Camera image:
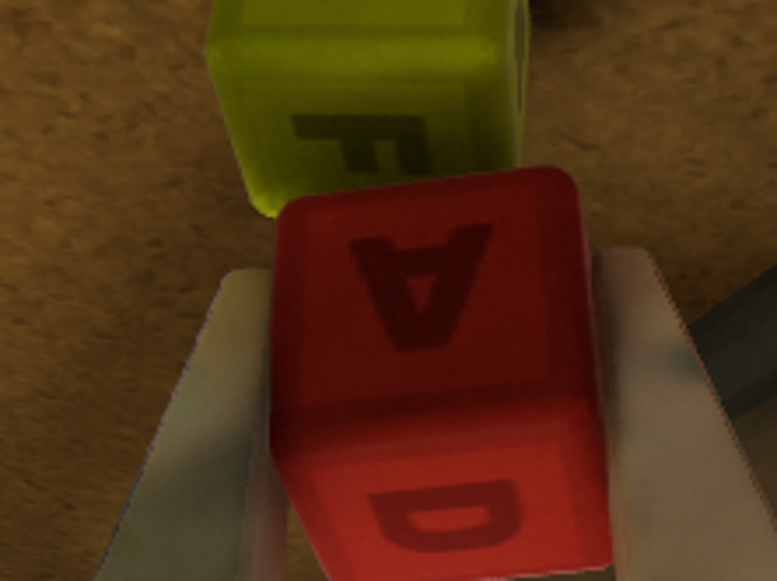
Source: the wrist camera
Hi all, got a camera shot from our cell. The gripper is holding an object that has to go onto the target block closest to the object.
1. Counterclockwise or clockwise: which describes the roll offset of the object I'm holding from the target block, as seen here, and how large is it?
Counterclockwise, 5°.

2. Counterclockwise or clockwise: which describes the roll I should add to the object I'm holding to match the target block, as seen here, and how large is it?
Clockwise, 5°.

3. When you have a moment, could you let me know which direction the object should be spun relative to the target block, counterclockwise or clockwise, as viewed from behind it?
Clockwise

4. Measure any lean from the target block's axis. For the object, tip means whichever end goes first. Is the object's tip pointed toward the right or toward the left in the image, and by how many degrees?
Toward the left, 5°

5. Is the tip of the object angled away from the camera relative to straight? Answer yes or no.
yes

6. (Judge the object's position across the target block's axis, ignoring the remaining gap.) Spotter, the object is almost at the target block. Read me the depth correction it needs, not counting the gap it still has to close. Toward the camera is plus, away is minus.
+9 mm

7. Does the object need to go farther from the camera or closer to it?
Closer to the camera, by 9 mm.

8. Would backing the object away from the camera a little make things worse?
Yes

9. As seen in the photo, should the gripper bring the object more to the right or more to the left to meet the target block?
It should bring it more to the left.

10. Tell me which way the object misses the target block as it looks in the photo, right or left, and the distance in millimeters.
Right, 11 millimeters

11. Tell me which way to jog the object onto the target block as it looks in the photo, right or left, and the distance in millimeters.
Left, 11 millimeters
